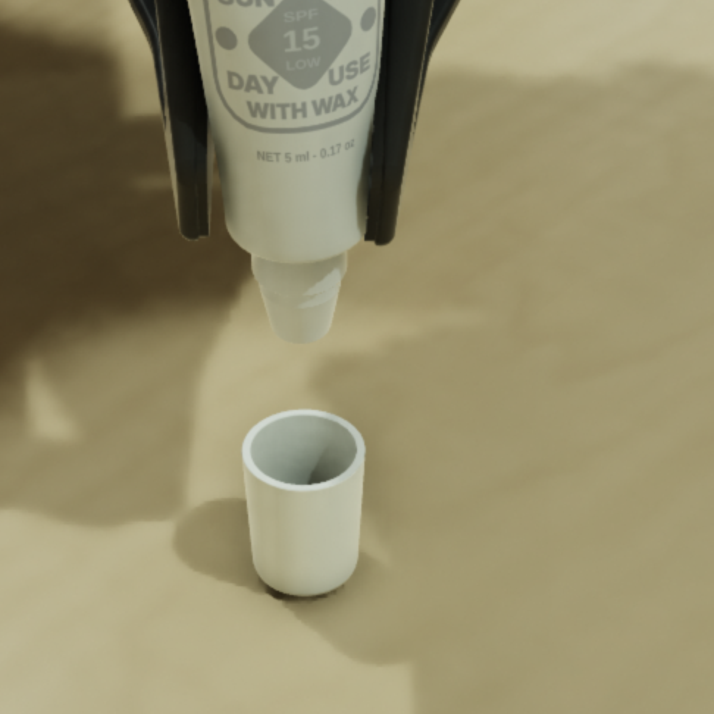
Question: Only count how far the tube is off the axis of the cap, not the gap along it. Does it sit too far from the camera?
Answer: Yes.
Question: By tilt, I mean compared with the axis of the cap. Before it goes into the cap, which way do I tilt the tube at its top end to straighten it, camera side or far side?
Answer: Far side
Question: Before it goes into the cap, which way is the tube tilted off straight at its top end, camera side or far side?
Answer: Camera side
